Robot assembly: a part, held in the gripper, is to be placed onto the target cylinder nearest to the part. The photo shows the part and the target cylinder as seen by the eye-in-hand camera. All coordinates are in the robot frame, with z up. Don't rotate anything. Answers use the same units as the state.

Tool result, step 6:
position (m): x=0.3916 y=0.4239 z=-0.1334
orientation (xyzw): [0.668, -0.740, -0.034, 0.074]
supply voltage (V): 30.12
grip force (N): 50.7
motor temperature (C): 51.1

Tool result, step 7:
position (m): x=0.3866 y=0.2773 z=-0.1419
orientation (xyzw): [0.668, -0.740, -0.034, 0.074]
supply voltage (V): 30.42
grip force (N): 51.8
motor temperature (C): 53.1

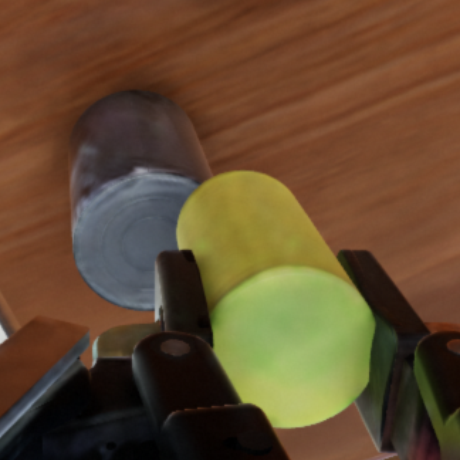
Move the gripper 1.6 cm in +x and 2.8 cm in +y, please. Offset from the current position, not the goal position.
x=0.0160 y=0.0280 z=0.0000
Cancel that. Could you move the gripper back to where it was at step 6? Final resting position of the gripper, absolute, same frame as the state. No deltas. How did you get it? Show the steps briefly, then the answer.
Now at x=0.3866 y=0.2773 z=-0.1419
Move by x=0.0050 y=0.1466 z=0.0085
x: 0.3866 + 0.0050 = 0.3916
y: 0.2773 + 0.1466 = 0.4239
z: -0.1419 + 0.0085 = -0.1334
=> x=0.3916 y=0.4239 z=-0.1334
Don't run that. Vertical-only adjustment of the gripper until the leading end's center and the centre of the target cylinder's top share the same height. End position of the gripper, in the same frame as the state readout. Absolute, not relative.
x=0.3866 y=0.2773 z=-0.1660
